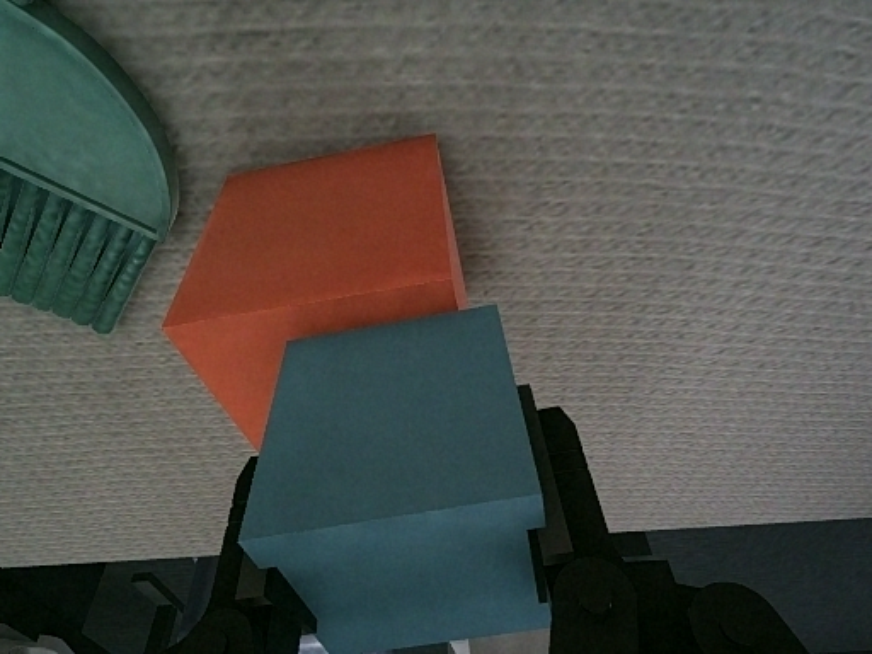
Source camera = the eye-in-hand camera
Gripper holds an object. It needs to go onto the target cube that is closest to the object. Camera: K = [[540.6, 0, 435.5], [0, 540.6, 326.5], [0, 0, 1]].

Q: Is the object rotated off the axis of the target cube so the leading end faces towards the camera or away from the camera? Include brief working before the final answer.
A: If it were straight, the object would be seen about 52° from end-on
It's seen about 46° from end-on
Its rear end leans 52 - 46 = 6° towards the camera, so its leading end points away from the camera
Answer: Away
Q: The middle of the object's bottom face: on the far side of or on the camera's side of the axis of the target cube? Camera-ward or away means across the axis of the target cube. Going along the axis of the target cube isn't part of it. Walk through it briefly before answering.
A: Leading end at (413, 396), target cube at (346, 394)
Gap along the axis ≈ 5.7 mm
Pushed straight on, it lands at (412, 379)
Its miss has a component of 16.3 px towards the camera
Scale that way ≈ 2.33 px/mm
Offset = 16.3 / 2.33 = 7.0 mm
Answer: Camera's side
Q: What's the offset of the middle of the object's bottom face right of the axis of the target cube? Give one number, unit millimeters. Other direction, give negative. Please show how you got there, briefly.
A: Leading end at (413, 396), target cube at (346, 394)
Gap along the axis ≈ 5.7 mm
Pushed straight on, it lands at (412, 379)
Its miss has a component of 65.8 px right
Scale that way ≈ 3.72 px/mm
Offset = 65.8 / 3.72 = 17.7 mm
Answer: 17.7
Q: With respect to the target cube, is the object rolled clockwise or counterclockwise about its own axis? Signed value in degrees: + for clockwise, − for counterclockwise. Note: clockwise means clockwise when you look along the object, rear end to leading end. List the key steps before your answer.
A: Across its leading end, its midline runs from (320, 411) to (508, 379)
Matched to the target cube, that would run from (320, 411) to (508, 380)
So it's rolled about 0°
Answer: 0
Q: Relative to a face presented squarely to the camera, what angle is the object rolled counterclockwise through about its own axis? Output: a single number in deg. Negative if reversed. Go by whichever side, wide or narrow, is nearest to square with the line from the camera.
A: 11
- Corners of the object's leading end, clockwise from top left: (286, 340), (496, 302), (517, 441), (348, 468)
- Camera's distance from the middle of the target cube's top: 15.1 cm
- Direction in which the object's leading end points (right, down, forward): [-0.05, -0.63, 0.78]
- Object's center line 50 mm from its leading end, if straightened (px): (418, 600)
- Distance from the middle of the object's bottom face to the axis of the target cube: 19.0 mm
